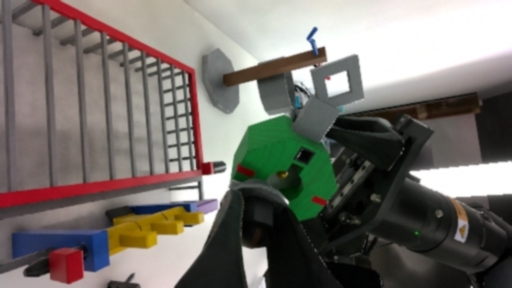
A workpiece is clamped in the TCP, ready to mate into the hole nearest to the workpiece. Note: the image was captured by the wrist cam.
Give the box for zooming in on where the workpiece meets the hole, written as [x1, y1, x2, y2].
[150, 90, 320, 260]
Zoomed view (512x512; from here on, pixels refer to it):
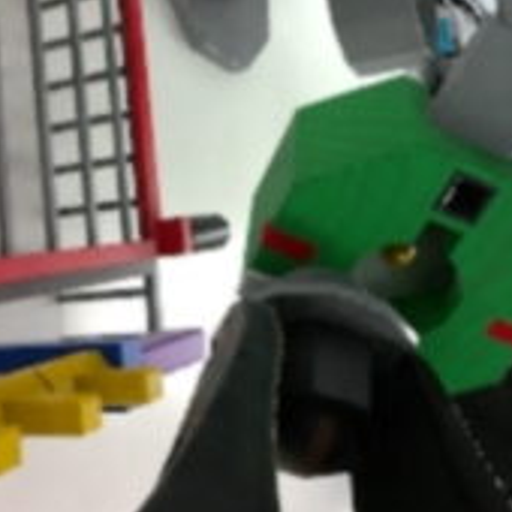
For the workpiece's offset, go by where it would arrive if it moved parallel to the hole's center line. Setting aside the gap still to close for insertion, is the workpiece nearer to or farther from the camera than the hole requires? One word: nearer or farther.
nearer
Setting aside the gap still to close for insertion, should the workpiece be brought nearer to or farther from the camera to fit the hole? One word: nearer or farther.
farther
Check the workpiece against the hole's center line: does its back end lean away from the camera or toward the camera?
away
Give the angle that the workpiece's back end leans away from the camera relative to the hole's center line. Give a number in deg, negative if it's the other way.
10
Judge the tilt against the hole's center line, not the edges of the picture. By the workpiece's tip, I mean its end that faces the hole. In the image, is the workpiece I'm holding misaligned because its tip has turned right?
Yes
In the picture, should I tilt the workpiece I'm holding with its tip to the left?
Yes
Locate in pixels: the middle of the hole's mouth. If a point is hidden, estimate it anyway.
(404, 291)
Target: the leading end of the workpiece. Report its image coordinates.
(318, 302)
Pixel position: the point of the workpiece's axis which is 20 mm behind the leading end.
(312, 381)
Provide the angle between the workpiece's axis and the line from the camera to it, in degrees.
48
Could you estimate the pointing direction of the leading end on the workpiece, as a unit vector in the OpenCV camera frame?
[0.05, -0.61, 0.79]
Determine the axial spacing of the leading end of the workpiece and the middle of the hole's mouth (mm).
3.7
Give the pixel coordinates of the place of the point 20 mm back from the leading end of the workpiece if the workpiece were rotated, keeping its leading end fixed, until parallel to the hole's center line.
(318, 368)
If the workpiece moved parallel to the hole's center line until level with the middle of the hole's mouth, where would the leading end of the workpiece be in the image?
(318, 291)
